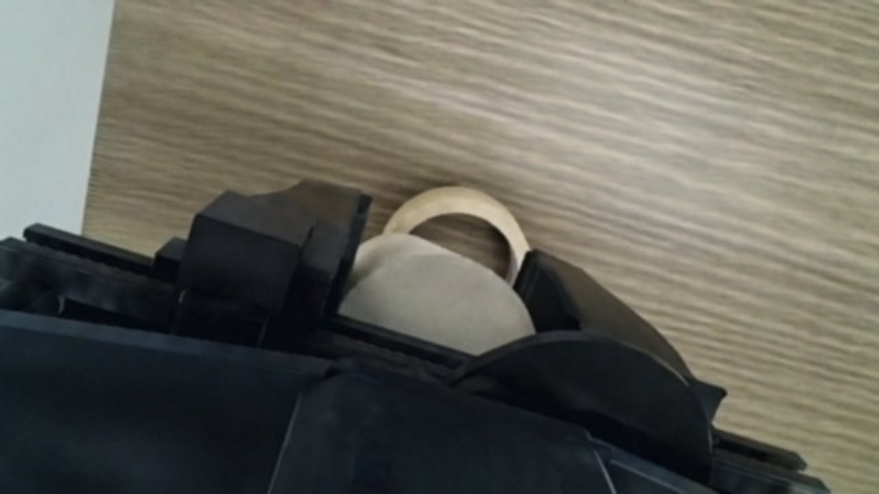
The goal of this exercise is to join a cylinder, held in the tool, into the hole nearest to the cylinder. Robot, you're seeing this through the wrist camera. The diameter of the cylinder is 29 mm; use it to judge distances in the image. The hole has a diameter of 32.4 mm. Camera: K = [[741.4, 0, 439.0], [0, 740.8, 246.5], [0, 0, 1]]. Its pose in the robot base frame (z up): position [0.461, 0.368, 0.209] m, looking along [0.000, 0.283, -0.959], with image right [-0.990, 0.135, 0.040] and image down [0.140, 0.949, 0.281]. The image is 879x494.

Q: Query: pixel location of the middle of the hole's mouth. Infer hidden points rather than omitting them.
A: (455, 274)
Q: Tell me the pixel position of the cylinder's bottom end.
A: (396, 290)
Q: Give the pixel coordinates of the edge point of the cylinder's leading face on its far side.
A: (401, 347)
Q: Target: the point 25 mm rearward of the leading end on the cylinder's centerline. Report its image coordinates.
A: (402, 302)
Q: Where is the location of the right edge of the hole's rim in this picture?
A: (518, 270)
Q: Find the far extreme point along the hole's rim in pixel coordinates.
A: (458, 333)
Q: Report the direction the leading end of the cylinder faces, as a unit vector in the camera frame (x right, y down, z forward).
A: [-0.11, -0.05, 0.99]
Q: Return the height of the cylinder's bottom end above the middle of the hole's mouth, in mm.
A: 7
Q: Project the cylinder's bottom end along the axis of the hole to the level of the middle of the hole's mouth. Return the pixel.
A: (396, 281)
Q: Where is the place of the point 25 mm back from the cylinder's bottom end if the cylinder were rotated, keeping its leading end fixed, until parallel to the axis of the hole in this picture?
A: (394, 328)
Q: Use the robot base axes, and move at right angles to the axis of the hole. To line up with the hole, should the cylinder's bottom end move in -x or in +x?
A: -x
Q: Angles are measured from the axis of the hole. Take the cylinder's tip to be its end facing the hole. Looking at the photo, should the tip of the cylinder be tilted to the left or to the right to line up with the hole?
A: To the right.
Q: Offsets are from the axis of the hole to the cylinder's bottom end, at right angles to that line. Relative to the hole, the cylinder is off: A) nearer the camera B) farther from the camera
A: B
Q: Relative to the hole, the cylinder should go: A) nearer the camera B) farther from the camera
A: A
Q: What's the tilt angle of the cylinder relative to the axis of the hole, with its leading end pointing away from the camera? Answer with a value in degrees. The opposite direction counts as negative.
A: +13
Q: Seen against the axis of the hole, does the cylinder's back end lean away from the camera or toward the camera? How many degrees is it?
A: 13 deg toward
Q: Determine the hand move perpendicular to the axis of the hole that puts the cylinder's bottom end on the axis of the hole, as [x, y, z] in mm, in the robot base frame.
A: [-15.2, 0.2, 0.0]
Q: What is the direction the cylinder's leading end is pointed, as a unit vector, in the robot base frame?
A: [0.10, 0.22, -0.97]
